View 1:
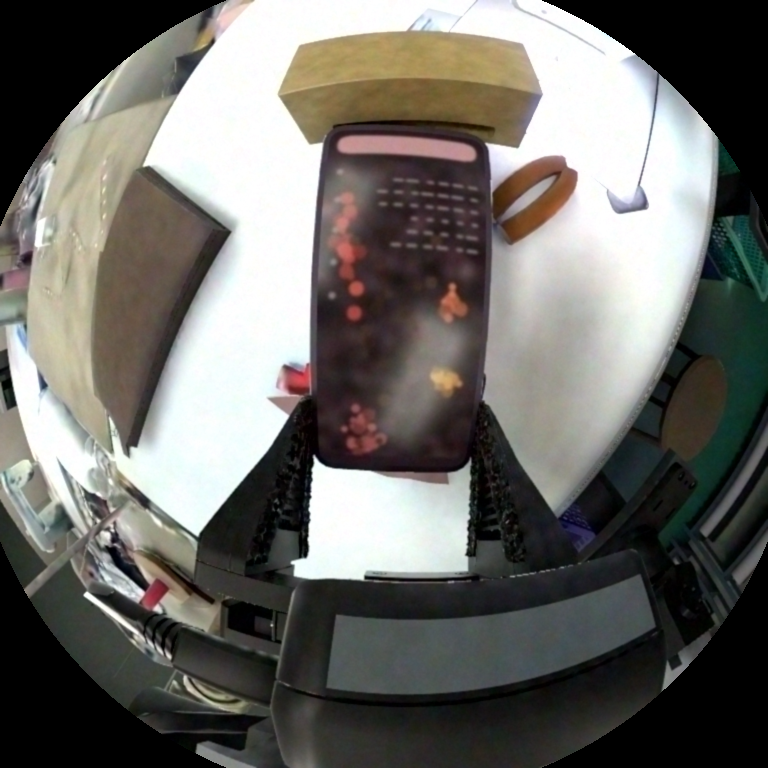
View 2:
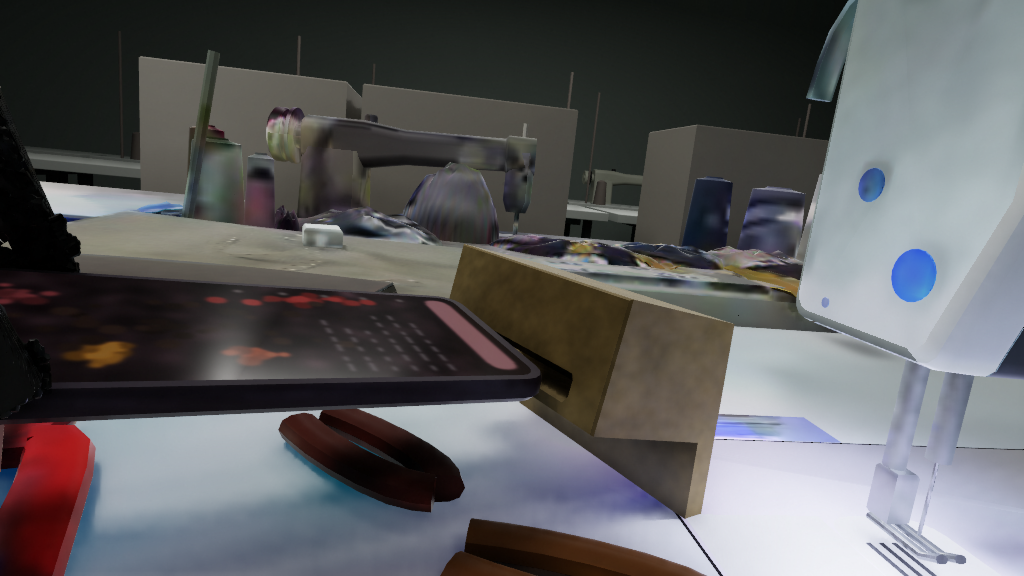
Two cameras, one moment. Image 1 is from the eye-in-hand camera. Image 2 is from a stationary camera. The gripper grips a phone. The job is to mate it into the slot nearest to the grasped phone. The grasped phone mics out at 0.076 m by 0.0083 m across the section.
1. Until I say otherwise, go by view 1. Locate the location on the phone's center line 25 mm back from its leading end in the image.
[406, 170]
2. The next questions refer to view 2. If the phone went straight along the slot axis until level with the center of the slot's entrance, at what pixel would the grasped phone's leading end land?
[505, 343]
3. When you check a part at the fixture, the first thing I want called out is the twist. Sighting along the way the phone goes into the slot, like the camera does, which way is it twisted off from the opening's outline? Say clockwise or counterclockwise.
clockwise
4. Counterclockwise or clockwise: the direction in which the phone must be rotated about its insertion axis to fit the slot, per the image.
counterclockwise
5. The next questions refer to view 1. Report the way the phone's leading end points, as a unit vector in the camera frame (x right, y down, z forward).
[0.04, -0.97, -0.25]
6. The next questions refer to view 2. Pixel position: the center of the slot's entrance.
[506, 352]
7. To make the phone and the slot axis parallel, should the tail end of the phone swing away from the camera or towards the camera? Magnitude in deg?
1° towards
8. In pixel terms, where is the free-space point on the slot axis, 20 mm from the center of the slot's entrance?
[460, 345]
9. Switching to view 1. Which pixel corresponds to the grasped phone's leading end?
[407, 128]
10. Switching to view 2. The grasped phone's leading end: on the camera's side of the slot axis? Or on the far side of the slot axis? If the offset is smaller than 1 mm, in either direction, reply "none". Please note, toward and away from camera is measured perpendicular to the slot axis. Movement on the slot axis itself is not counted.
Far side
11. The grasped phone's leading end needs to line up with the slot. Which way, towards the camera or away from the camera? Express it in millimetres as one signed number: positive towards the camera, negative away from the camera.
+1.7
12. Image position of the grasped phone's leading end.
[495, 341]
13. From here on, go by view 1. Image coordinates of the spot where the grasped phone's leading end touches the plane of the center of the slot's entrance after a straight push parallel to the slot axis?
[407, 122]
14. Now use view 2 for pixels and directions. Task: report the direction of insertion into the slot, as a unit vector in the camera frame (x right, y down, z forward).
[0.81, 0.18, 0.55]
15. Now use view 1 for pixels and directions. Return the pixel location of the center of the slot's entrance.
[413, 126]
